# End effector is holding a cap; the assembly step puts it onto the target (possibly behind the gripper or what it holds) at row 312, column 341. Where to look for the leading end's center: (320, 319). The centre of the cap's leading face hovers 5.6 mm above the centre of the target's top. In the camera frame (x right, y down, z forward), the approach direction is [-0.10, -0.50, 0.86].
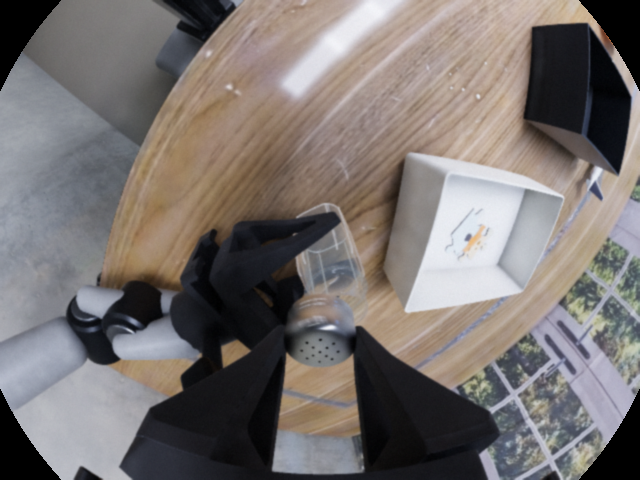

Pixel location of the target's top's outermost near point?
(338, 291)

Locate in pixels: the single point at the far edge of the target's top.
(343, 329)

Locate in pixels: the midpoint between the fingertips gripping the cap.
(320, 335)

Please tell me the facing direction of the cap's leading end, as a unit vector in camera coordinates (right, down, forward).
[0.01, -0.43, 0.90]

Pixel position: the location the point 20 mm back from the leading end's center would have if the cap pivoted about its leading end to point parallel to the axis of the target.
(325, 352)

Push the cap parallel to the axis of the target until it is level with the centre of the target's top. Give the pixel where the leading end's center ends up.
(319, 311)

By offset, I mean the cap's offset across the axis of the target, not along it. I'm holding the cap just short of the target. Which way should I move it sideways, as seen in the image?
Right.

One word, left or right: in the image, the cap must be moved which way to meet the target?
right

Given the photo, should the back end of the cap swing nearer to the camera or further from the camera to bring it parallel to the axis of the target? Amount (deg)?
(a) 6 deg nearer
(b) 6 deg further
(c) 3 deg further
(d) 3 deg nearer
b

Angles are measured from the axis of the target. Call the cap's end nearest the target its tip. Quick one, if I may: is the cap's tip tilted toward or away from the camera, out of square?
Away

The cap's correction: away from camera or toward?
Away from the camera.

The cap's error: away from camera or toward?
Toward the camera.

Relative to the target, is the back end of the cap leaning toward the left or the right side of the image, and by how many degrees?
Toward the left side, 6 degrees

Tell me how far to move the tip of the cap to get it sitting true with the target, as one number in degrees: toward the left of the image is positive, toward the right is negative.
6°

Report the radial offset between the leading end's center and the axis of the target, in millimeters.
11.7 mm
